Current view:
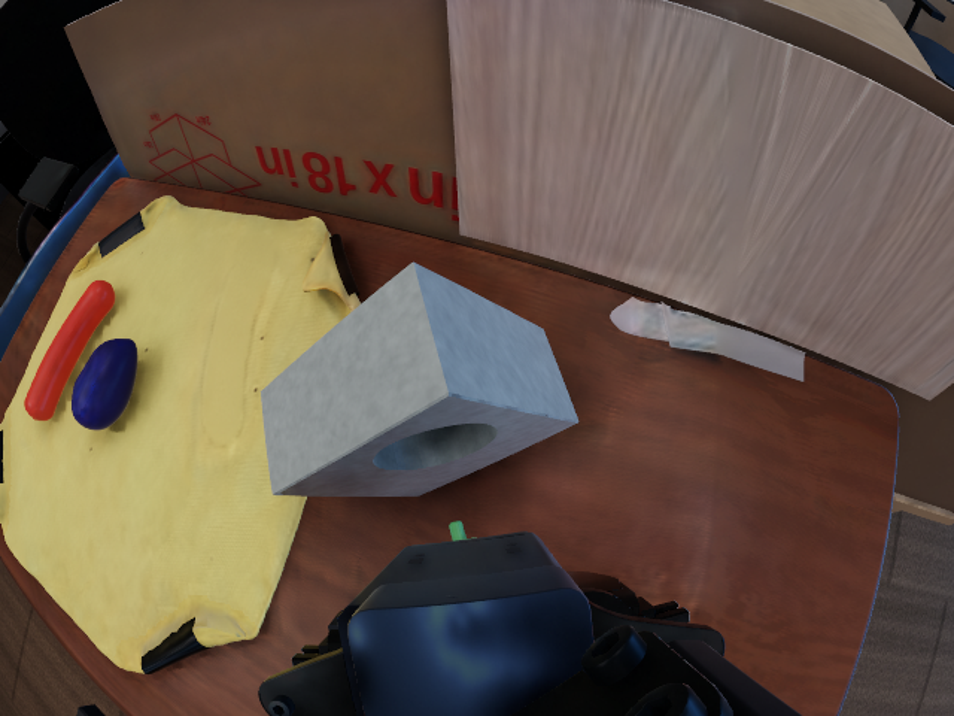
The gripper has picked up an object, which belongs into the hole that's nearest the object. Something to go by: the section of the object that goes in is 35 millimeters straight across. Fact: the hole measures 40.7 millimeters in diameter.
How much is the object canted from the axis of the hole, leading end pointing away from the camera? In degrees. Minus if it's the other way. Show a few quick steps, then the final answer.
If it were straight, the object would be seen about 83° from end-on
It's seen about 77° from end-on
Its back end leans 83 - 77 = 6° closer to the camera, so its leading end points farther from the camera
So: 6

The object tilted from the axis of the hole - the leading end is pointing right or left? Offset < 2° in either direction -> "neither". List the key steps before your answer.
Leading end at (454, 522)
10 mm back along its center line: (462, 551)
If it were straight, that would be at (463, 551)
The difference has a component of 0.2 px left
At about 3.18 px/mm, that's 0.2 / 3.18 = 0.1 mm
Its back end leans asin(0.1 / 10) = 1° that way, so its leading end points right
So: neither

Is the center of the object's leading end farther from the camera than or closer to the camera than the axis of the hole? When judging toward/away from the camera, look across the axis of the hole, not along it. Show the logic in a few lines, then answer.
Leading end at (454, 522), hole at (435, 449)
Gap along the axis ≈ 22.8 mm
Pushed straight in, it lands at (437, 456)
Its miss has a component of 7.2 px farther from the camera
Scale that way ≈ 0.83 px/mm
Offset = 7.2 / 0.83 = 8.7 mm
So: farther

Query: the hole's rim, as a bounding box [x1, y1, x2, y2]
[373, 423, 497, 470]

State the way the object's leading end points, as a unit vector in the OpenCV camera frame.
[-0.27, -0.81, 0.52]
